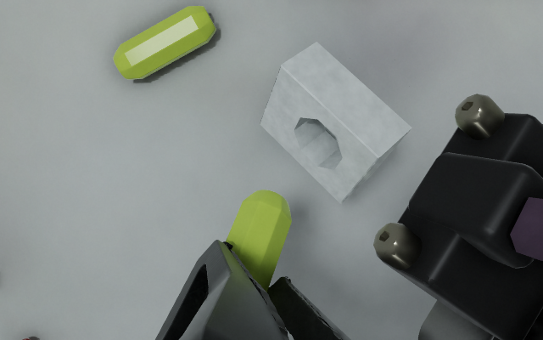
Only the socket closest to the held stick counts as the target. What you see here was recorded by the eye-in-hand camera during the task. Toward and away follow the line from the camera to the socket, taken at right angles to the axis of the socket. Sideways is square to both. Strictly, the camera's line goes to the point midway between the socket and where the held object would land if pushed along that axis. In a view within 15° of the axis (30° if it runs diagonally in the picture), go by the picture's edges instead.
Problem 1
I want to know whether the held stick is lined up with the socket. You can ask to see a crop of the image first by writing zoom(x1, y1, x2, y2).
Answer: zoom(150, 30, 420, 300)
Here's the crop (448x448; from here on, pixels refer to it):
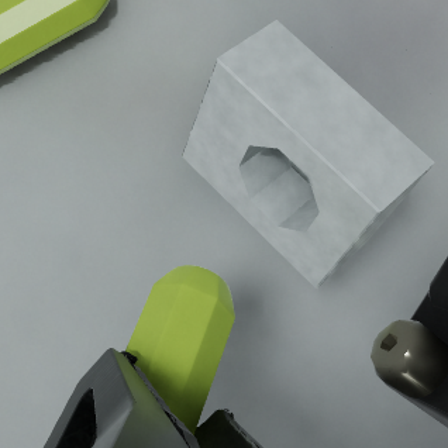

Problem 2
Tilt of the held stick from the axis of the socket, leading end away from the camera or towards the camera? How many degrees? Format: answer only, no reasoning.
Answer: away, 5°

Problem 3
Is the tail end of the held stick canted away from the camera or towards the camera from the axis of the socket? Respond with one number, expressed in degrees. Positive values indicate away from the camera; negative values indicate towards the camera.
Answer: -5

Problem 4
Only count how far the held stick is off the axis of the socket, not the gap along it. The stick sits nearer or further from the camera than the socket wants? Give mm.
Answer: Nearer, 1.4 mm.

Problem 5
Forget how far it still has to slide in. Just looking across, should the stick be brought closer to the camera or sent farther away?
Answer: farther away

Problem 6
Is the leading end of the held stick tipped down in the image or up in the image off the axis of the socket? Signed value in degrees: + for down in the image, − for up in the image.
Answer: -25

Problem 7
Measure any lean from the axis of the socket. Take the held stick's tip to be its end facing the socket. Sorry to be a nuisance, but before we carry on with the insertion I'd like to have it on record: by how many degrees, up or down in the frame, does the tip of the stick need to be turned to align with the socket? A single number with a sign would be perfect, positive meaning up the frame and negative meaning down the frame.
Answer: -25°
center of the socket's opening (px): [277, 189]
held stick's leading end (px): [201, 281]
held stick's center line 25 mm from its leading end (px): [161, 383]
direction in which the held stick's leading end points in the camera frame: [0.32, -0.79, 0.52]
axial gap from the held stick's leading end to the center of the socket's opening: 32.1 mm
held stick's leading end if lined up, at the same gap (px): [183, 264]
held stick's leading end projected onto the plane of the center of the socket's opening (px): [294, 204]
